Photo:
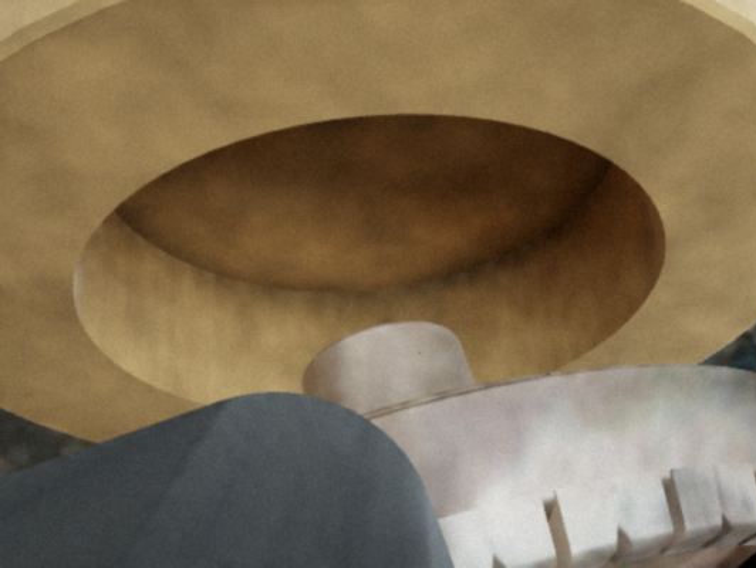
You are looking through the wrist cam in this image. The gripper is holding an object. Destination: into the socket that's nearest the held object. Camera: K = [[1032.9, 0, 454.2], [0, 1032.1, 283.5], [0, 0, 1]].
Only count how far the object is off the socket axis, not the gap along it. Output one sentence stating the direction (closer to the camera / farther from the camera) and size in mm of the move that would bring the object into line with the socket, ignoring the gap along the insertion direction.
Move it 6 mm farther from the camera.
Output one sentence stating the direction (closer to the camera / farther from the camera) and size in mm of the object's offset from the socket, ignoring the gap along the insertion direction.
The object is 6 mm closer to the camera.
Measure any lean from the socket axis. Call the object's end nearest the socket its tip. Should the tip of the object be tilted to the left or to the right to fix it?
The tip should be tilted to the right.
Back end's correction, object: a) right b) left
b
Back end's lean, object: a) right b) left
a
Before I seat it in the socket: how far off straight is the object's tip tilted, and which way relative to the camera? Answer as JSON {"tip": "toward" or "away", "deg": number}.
{"tip": "away", "deg": 2}
